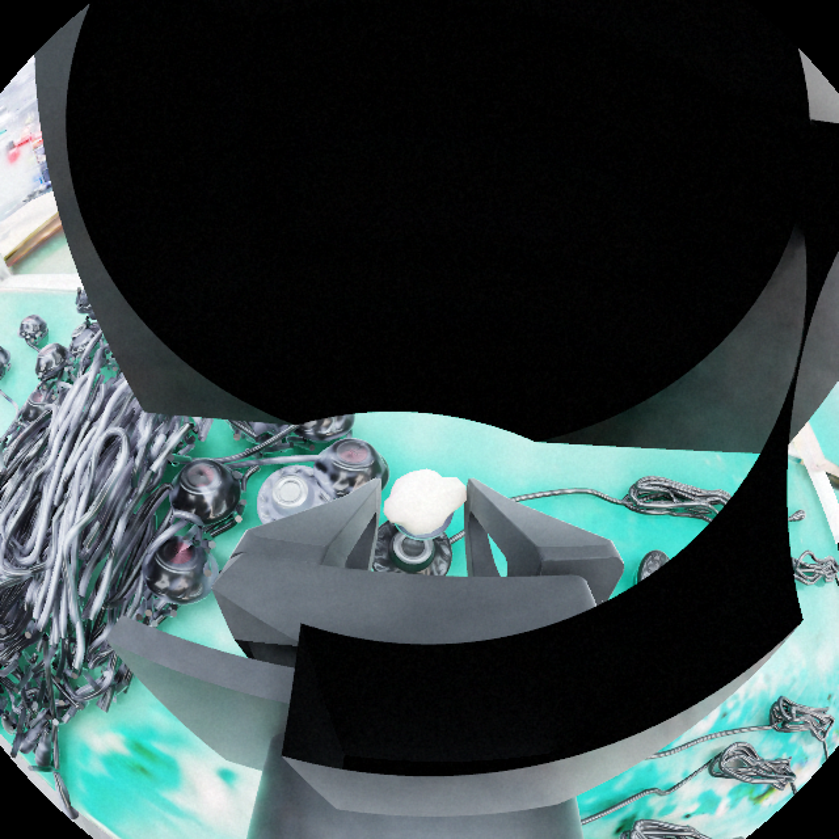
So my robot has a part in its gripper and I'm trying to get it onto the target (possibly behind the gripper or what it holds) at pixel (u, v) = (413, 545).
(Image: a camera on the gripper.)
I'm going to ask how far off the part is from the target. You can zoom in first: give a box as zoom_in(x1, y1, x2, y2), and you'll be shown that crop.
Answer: zoom_in(360, 470, 500, 610)
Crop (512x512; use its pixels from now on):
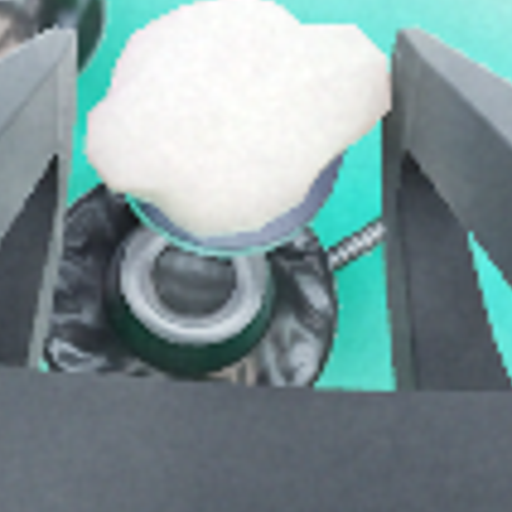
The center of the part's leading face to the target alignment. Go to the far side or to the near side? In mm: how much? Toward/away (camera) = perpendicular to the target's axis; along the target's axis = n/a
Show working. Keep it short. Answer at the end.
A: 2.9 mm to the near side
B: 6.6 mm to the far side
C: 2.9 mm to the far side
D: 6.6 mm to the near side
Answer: Leading end at (227, 143), target at (194, 274)
Gap along the axis ≈ 27.0 mm
Pushed straight on, it lands at (203, 226)
Its miss has a component of 49.1 px to the far side
Scale that way ≈ 7.46 px/mm
Offset = 49.1 / 7.46 = 6.6 mm
Answer: D
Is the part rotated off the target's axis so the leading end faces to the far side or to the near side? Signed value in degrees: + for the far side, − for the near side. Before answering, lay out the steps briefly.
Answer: Leading end at (227, 143)
10 mm back along its center line: (230, 125)
If it were straight, that would be at (238, 105)
The difference has a component of 21.0 px to the near side
At about 8.89 px/mm, that's 21.0 / 8.89 = 2.4 mm
Its back end leans asin(2.4 / 10) = 14° that way, so its leading end points to the far side
Answer: +14
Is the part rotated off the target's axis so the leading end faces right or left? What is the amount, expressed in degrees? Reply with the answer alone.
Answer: right, 1 degree
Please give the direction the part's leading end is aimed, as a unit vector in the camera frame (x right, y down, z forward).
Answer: [-0.02, 0.41, 0.91]
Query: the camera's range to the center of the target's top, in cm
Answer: 17.0 cm
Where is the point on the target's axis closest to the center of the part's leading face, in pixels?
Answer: (217, 199)
